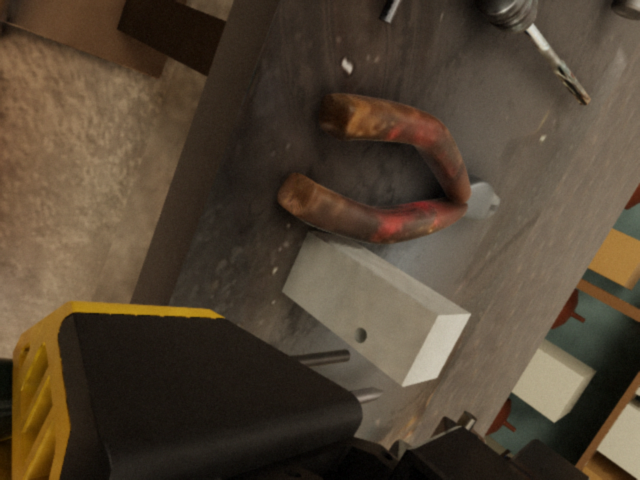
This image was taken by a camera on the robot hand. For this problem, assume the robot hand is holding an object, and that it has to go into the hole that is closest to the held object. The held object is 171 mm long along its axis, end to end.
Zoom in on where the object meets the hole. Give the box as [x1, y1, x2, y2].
[280, 310, 380, 410]
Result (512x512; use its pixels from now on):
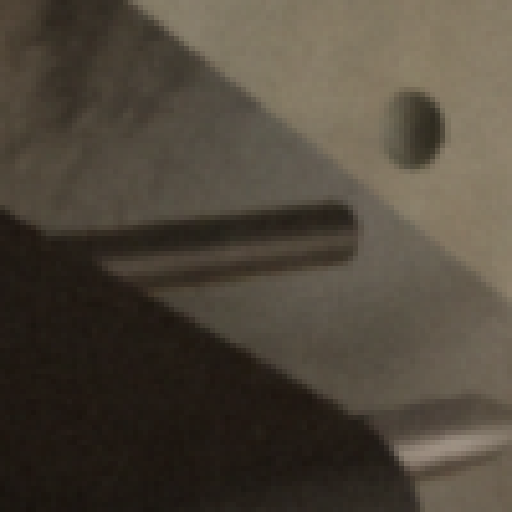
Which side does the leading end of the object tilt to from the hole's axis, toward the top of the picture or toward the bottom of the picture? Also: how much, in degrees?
1° down
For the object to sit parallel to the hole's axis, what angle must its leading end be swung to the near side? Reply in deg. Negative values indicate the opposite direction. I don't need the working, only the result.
0
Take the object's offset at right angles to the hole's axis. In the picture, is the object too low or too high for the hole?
It's too low in the picture.
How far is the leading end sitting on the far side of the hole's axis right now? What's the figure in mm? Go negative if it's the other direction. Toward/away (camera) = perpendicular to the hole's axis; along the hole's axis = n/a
1.9
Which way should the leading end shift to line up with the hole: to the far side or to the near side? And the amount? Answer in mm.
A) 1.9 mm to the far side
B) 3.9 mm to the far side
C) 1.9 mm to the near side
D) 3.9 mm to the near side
C
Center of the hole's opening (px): (411, 130)
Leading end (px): (338, 232)
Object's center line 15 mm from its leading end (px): (217, 244)
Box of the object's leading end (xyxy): [312, 199, 365, 265]
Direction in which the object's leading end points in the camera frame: [0.62, 0.12, 0.78]
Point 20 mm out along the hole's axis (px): (260, 144)
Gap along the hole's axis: 8.8 mm
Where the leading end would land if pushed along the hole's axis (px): (403, 223)
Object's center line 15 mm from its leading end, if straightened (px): (218, 249)
